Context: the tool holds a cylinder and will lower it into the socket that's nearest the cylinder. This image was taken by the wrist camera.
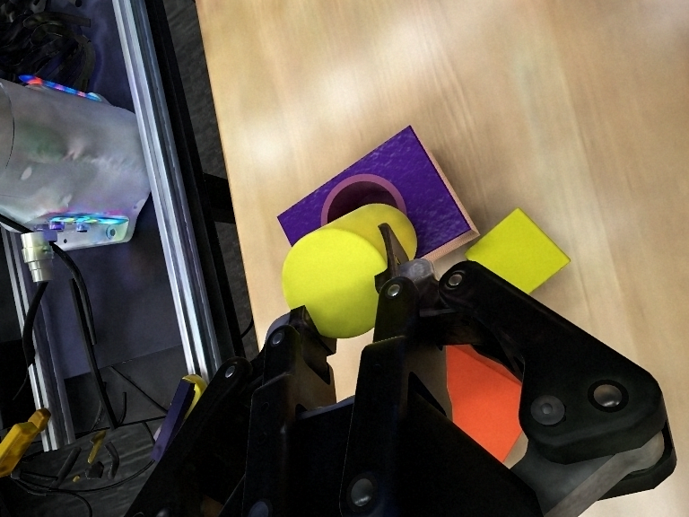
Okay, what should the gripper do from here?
Tilt the cylinder's back end 12 degrees toward the top of the picture and 9 degrees to the far side, pivoting on its leading end. Shift the cylinder 9.9 mm toward the top of the picture and 13.2 mm to the far side. Then slide it straight in.
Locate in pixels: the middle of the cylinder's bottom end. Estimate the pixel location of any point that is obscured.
(378, 242)
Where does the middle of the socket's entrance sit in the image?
(362, 219)
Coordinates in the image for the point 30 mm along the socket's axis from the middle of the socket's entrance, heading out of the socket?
(340, 213)
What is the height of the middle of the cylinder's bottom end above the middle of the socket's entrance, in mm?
6.2 mm
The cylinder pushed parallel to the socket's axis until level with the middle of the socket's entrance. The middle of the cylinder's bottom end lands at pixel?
(381, 242)
